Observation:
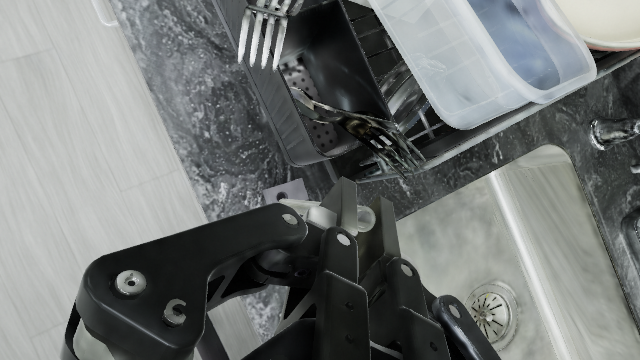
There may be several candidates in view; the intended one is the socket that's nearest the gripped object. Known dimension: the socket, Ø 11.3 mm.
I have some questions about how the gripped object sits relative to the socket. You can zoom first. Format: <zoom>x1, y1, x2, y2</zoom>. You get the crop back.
<zoom>230, 150, 330, 250</zoom>
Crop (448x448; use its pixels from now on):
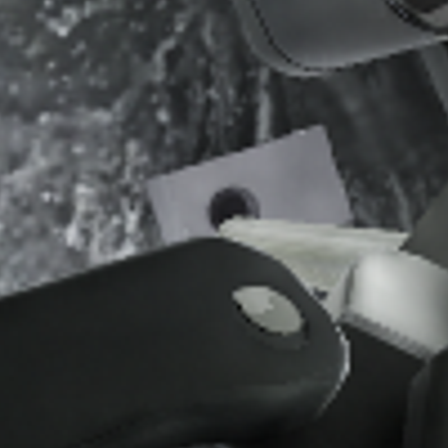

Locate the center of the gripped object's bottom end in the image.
[239, 241]

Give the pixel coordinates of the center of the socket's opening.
[234, 212]

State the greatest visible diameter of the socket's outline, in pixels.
53

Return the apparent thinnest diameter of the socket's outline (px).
52

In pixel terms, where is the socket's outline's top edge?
[234, 185]

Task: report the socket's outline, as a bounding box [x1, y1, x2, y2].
[207, 185, 260, 238]

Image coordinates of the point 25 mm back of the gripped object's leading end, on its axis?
[258, 244]

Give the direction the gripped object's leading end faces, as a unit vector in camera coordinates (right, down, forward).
[-0.24, 0.04, 0.97]

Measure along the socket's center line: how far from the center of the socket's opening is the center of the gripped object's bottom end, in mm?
Hard to tell when looking along the axis: probably 0 to 31 mm. A look from the side would help.

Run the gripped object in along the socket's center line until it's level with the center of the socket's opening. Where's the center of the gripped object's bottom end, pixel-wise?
[228, 241]

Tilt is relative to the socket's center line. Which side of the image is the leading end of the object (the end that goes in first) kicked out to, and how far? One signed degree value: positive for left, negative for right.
-3°

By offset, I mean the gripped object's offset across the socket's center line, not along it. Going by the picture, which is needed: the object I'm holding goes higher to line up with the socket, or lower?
higher

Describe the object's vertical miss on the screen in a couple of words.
Too far down

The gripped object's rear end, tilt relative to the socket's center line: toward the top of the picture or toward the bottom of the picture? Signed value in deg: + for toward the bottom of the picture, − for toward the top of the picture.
+2

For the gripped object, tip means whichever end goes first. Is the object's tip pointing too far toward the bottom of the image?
No
